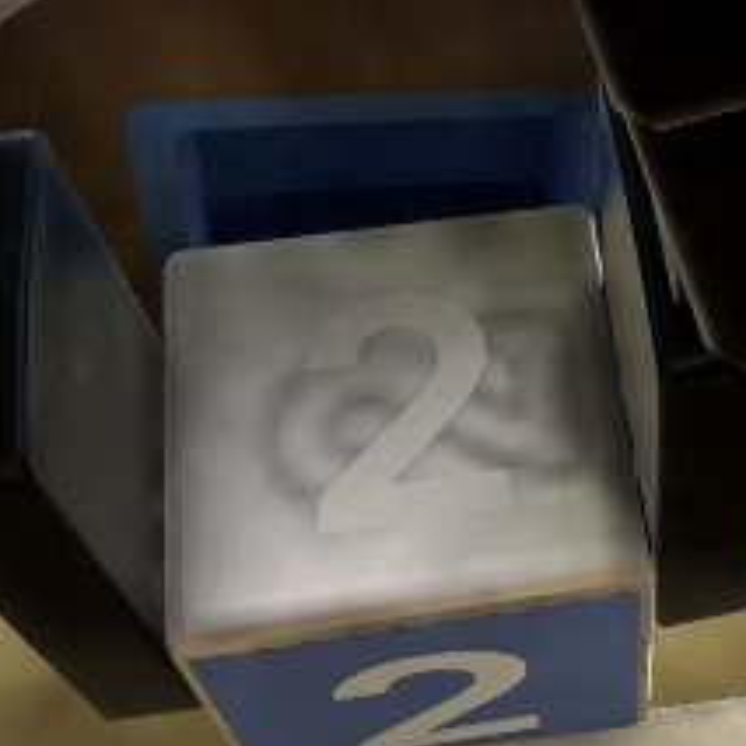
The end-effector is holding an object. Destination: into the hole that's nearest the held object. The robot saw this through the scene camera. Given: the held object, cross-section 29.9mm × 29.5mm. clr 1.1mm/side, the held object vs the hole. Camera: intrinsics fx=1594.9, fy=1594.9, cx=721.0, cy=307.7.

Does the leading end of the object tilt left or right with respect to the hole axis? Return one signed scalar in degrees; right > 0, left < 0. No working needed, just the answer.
1

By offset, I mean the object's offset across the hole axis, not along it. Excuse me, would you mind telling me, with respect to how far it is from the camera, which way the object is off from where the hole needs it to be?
Too near the camera

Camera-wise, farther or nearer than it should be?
Nearer

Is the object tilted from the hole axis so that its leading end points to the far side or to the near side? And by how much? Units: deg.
Far side, 1°

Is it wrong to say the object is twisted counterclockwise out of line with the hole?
No

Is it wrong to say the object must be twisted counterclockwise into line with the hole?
Yes

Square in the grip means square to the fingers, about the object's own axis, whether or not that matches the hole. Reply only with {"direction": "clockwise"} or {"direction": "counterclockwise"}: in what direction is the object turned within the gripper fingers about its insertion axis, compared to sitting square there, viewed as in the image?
{"direction": "clockwise"}

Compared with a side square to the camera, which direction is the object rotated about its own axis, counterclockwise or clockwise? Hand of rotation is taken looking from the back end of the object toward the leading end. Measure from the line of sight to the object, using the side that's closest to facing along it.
Counterclockwise

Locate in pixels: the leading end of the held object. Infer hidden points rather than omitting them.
(402, 330)

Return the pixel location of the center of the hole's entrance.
(397, 244)

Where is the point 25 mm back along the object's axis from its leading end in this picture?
(432, 633)

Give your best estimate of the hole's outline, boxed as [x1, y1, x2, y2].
[170, 112, 614, 360]

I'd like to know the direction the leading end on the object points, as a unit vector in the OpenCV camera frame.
[-0.19, -0.83, 0.52]

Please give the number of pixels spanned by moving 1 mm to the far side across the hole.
7.0

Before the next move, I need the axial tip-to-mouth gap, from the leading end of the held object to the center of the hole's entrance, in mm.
10 mm

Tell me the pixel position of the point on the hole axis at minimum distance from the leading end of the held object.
(408, 345)

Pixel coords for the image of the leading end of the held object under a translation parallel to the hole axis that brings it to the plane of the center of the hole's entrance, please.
(391, 228)

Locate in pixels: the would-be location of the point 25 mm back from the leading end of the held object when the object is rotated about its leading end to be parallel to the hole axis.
(436, 634)
